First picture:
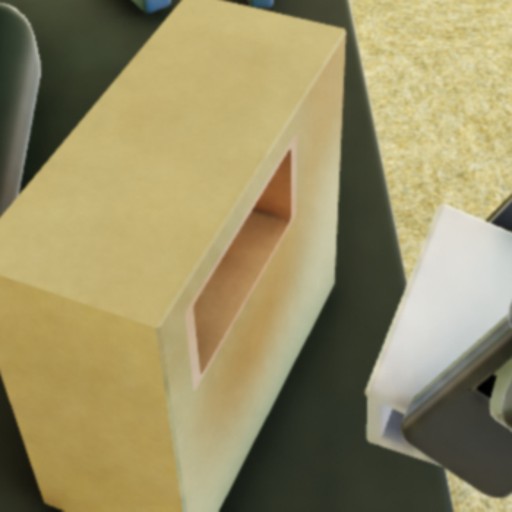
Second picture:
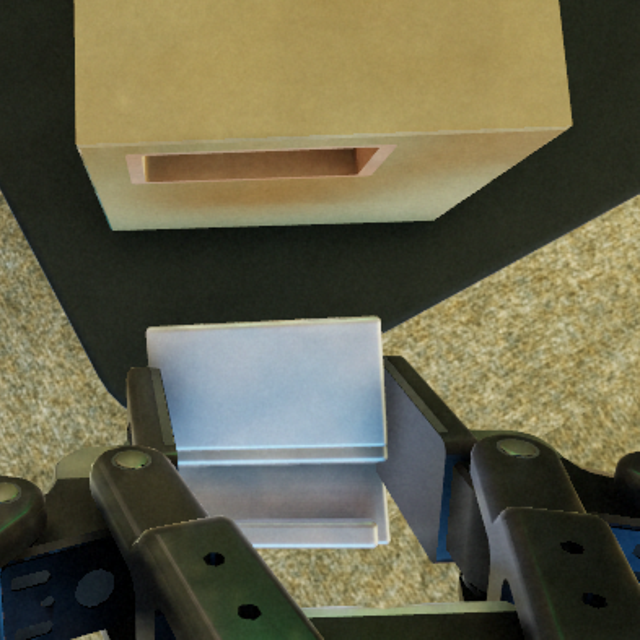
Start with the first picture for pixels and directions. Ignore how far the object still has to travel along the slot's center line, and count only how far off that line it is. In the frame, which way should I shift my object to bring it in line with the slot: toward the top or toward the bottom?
top
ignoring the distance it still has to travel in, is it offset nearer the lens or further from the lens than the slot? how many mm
further from the lens, 3 mm
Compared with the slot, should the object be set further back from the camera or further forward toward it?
Further forward
